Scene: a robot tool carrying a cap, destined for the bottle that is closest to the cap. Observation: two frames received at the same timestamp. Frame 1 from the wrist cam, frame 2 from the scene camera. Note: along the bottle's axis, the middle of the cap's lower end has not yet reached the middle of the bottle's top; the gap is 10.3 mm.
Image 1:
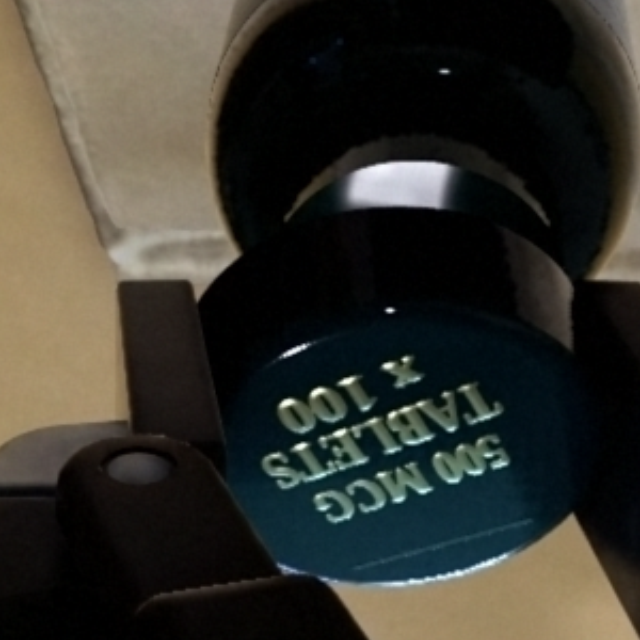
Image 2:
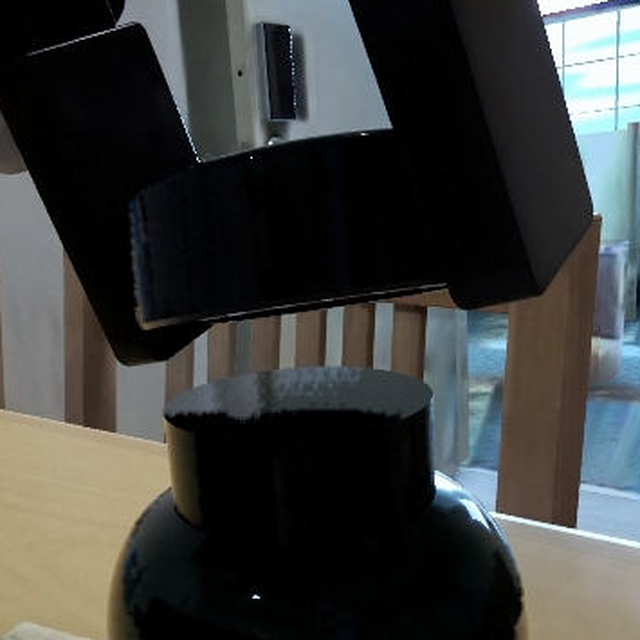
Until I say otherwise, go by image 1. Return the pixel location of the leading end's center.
x=380, y=354
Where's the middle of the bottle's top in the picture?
x=415, y=287
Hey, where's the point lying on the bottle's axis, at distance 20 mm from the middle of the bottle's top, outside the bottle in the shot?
x=410, y=411
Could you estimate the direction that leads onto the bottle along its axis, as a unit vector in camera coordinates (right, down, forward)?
[0.16, -0.55, 0.82]
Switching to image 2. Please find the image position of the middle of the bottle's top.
x=294, y=397
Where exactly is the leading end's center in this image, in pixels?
x=317, y=306
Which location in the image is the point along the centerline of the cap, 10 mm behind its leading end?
x=305, y=215
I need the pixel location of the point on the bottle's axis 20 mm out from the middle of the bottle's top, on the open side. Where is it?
x=281, y=219
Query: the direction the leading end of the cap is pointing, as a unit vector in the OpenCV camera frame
[0.14, 0.99, 0.07]
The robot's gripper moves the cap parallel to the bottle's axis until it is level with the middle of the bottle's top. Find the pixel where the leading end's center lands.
x=323, y=397
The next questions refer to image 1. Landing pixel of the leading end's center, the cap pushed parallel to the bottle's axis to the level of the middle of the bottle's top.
x=384, y=293
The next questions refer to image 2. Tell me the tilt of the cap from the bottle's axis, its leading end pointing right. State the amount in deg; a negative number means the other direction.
3.6
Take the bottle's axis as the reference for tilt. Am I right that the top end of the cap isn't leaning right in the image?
Yes
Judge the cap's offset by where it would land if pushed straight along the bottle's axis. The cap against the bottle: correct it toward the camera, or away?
away
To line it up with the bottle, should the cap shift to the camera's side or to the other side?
the other side
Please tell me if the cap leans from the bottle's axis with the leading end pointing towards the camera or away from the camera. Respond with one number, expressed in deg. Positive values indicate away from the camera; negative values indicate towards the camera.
-10.3
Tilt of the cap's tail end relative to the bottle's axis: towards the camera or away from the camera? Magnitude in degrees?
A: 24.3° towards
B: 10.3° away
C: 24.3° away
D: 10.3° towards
B
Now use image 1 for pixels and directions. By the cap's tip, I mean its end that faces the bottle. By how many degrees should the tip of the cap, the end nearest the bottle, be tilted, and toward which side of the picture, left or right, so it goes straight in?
8.2° to the right
